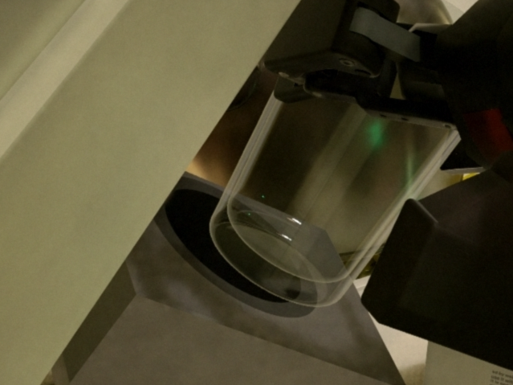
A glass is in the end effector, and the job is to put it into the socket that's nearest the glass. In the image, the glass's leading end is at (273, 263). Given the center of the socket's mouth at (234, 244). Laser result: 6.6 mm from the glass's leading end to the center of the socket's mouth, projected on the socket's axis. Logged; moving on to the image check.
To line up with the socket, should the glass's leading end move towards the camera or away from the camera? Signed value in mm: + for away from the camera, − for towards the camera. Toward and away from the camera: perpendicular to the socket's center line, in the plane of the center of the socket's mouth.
4.2
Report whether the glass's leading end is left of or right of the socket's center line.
Right
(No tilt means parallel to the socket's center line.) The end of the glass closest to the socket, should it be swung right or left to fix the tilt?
It should be swung left.
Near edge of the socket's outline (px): (211, 271)
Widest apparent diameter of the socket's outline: 164 px
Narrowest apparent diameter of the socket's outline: 66 px
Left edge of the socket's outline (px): (169, 193)
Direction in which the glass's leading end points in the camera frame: [-0.47, 0.79, 0.38]
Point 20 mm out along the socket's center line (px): (258, 212)
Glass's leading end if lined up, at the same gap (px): (242, 234)
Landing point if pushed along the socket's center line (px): (264, 273)
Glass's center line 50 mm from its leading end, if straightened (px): (338, 180)
